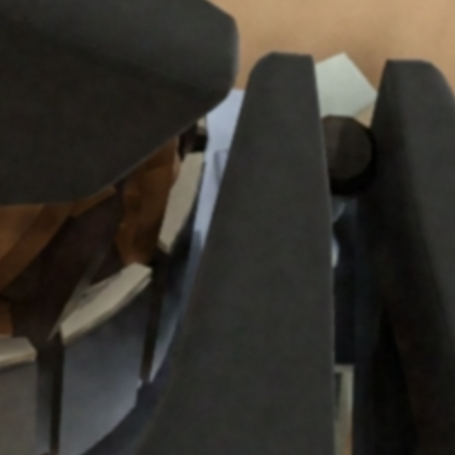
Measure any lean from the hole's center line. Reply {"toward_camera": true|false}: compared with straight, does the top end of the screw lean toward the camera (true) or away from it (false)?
{"toward_camera": true}
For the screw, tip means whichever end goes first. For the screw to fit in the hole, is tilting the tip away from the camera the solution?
No
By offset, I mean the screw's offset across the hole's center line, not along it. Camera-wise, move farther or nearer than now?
Nearer
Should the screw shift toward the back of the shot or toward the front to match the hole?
Toward the front
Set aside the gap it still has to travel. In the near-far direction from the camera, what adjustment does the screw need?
Move it nearer the camera.
